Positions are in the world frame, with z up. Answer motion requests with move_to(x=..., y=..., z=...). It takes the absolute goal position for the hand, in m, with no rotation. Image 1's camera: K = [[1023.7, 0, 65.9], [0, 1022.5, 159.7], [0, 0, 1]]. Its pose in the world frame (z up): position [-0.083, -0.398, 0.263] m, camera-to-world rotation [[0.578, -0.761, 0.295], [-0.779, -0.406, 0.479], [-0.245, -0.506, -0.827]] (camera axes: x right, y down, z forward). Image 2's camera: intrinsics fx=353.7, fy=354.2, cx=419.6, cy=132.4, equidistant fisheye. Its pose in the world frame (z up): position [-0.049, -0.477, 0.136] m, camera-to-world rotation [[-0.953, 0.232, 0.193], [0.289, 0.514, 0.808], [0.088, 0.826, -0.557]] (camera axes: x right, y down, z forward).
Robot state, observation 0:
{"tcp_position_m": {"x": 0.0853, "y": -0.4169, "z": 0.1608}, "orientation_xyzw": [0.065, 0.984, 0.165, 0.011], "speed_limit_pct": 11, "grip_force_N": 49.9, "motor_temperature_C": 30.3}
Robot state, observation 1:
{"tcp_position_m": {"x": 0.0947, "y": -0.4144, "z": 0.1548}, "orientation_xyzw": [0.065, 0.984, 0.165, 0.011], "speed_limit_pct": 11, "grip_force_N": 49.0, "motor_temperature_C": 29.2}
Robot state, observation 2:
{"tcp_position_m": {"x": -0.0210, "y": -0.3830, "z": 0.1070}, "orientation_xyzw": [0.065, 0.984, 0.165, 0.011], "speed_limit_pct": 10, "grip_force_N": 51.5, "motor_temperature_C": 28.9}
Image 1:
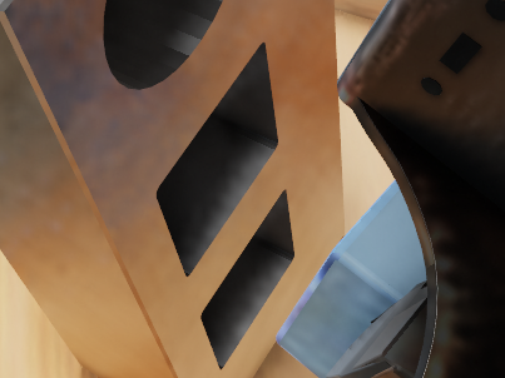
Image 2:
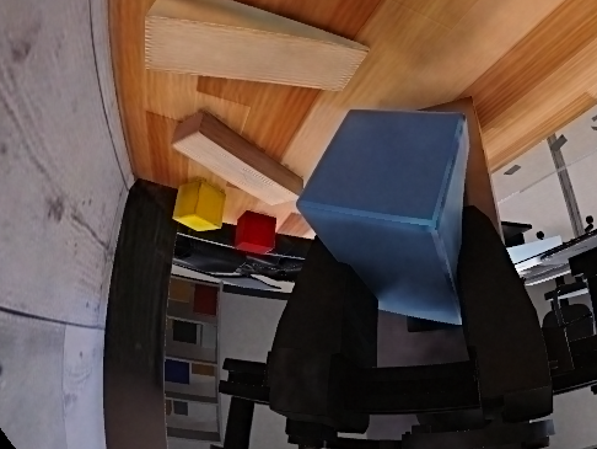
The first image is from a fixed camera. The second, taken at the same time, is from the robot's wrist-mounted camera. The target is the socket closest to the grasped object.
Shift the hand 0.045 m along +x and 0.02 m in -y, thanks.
move_to(x=0.0240, y=-0.4030, z=0.1070)
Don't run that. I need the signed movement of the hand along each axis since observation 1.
{"x": -0.1157, "y": 0.0314, "z": -0.0478}
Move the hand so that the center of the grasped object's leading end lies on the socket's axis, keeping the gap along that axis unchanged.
move_to(x=-0.0192, y=-0.3830, z=0.1081)
